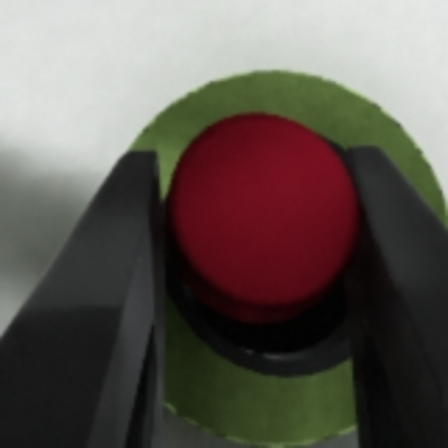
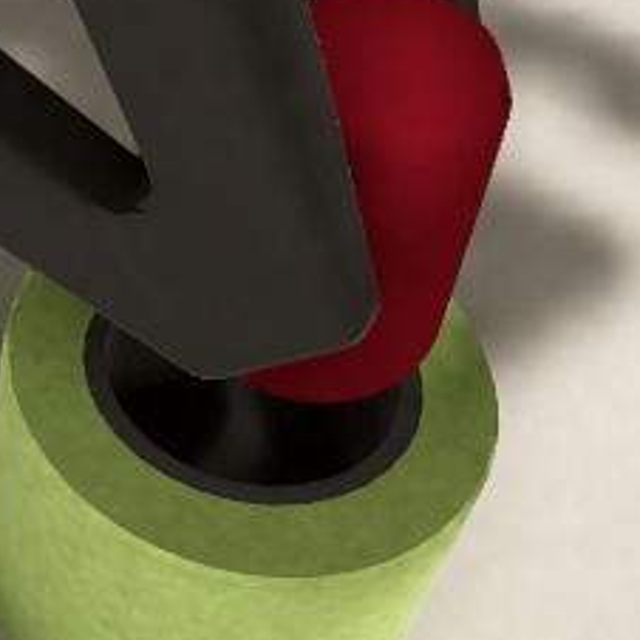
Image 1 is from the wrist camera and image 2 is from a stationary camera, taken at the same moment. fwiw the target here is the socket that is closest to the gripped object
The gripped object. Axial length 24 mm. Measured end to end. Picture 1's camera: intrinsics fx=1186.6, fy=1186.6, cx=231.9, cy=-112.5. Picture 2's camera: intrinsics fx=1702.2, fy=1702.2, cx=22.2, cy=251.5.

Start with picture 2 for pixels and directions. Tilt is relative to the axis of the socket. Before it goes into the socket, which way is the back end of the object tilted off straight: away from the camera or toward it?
The back end is tilted 2° toward the camera.

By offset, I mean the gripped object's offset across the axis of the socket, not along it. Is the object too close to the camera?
No.

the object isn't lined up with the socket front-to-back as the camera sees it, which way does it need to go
forward, toward the camera

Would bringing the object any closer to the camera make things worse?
No

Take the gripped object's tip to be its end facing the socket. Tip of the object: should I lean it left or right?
Left.

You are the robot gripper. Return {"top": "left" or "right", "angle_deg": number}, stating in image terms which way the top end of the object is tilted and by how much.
{"top": "left", "angle_deg": 2}

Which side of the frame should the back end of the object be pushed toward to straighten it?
Right

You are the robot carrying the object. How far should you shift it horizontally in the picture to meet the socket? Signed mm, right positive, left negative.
-3 mm
